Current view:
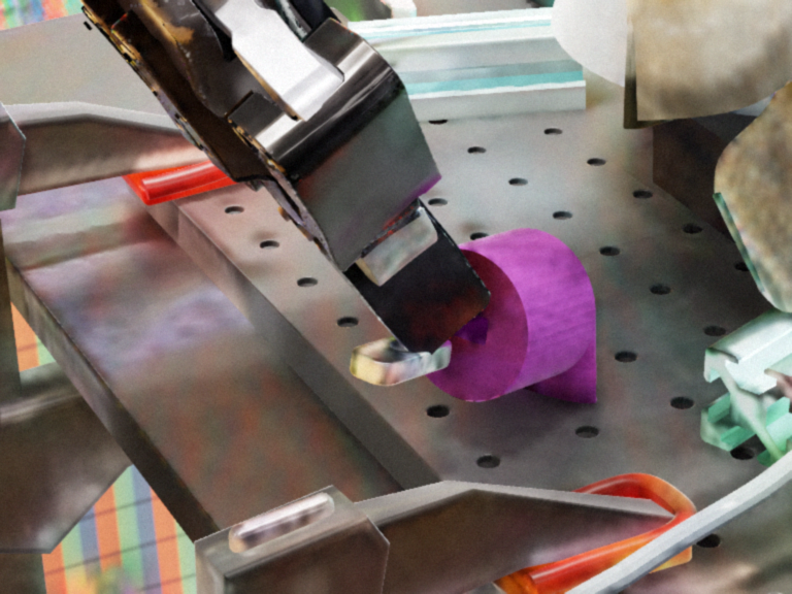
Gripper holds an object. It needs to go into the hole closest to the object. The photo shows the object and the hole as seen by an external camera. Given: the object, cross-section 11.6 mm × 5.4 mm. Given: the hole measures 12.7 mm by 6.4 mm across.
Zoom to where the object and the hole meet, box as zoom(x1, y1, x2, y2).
zoom(330, 210, 560, 440)
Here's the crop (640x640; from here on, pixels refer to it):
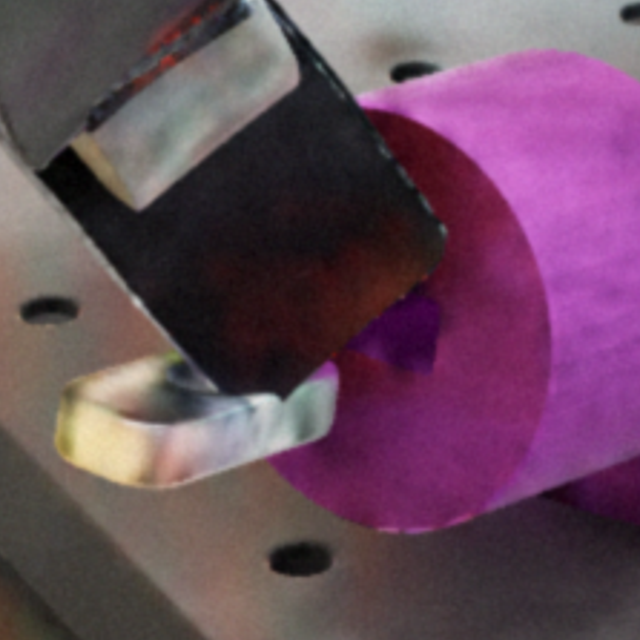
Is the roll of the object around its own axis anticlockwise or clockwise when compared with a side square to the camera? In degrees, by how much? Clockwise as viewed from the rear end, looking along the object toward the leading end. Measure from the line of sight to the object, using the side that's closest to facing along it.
32 deg clockwise
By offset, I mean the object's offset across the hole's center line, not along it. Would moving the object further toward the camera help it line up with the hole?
Yes
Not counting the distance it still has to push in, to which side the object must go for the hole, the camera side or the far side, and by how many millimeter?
To the camera side, 1 mm.
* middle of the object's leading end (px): (298, 377)
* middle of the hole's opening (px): (374, 319)
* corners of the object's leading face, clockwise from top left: (254, 326), (351, 365), (342, 428), (245, 389)
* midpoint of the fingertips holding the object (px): (338, 307)
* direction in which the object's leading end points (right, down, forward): [0.62, -0.18, 0.76]
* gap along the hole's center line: 11 mm
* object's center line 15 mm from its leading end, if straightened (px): (182, 415)
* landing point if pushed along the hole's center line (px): (376, 351)
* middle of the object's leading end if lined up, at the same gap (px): (295, 344)
